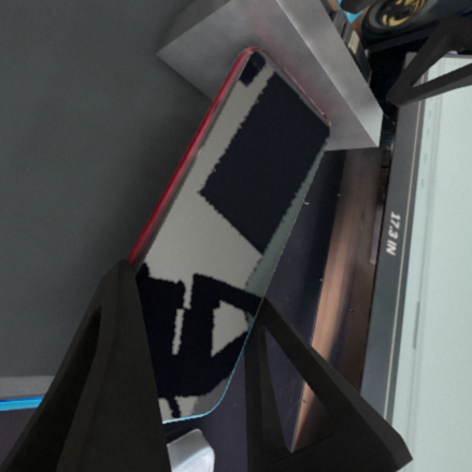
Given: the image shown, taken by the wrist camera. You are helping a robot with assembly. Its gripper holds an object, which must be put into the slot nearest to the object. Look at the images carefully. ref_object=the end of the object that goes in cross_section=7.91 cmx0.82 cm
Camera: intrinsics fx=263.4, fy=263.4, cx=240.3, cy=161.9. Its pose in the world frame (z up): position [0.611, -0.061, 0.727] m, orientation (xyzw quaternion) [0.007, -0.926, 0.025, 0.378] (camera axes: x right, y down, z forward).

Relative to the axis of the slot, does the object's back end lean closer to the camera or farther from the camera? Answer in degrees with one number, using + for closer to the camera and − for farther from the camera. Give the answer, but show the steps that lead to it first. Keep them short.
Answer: If it were straight, the object would be seen about 53° from end-on
It's seen about 61° from end-on
Its back end leans 61 - 53 = 8° farther from the camera, so its leading end points closer to the camera
=> -8

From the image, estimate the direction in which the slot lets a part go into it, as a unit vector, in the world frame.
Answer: [-0.41, -0.91, 0.00]

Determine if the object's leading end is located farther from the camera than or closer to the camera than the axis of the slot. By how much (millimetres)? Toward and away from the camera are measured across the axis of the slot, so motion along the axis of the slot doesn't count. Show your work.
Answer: Leading end at (297, 89), slot at (293, 88)
Gap along the axis ≈ 1.4 mm
Pushed straight in, it lands at (297, 87)
Its miss has a component of 2.4 px closer to the camera
Scale that way ≈ 1.17 px/mm
Offset = 2.4 / 1.17 = 2.1 mm
=> 2.1 mm closer

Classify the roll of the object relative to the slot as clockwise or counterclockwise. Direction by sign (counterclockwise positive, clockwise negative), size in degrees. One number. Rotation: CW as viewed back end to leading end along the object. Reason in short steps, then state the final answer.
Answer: Across its leading end, its midline runs from (258, 45) to (326, 121)
Matched to the slot, that would run from (259, 45) to (325, 121)
So it's rolled about 2° counterclockwise
=> 2

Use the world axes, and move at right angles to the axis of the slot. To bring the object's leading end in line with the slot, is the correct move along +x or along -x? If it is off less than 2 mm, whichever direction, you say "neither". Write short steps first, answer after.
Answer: Move right ≈ -2.0 mm, along [-0.60, 0.27, 0.75]
Move farther from the camera ≈ 2.0 mm, along [-0.69, 0.31, -0.66]
x: -2.0 × -0.6 + 2.0 × -0.69 = -0.2 mm
=> neither

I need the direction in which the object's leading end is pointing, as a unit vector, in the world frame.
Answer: [-0.40, -0.90, 0.20]

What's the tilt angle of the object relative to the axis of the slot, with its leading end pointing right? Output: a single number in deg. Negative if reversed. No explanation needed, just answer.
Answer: 8

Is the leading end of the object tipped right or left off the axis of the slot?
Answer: Right

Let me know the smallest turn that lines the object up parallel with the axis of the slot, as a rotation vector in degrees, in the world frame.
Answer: [10, -5, 0]

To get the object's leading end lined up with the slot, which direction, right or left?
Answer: Left

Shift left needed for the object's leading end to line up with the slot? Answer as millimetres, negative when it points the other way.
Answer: 2.0

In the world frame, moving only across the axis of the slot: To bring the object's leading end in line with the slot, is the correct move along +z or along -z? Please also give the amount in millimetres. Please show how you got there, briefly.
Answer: Move right ≈ -2.0 mm, along [-0.60, 0.27, 0.75]
Move farther from the camera ≈ 2.0 mm, along [-0.69, 0.31, -0.66]
z: -2.0 × 0.75 + 2.0 × -0.66 = -2.8 mm
=> 2.8 mm -z
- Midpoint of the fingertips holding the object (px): (198, 286)
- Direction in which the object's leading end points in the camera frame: [0.42, -0.89, 0.18]
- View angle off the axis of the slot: 53°
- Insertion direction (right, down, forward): [0.29, -0.90, 0.33]
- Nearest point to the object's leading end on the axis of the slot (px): (293, 90)
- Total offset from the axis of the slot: 2.8 mm
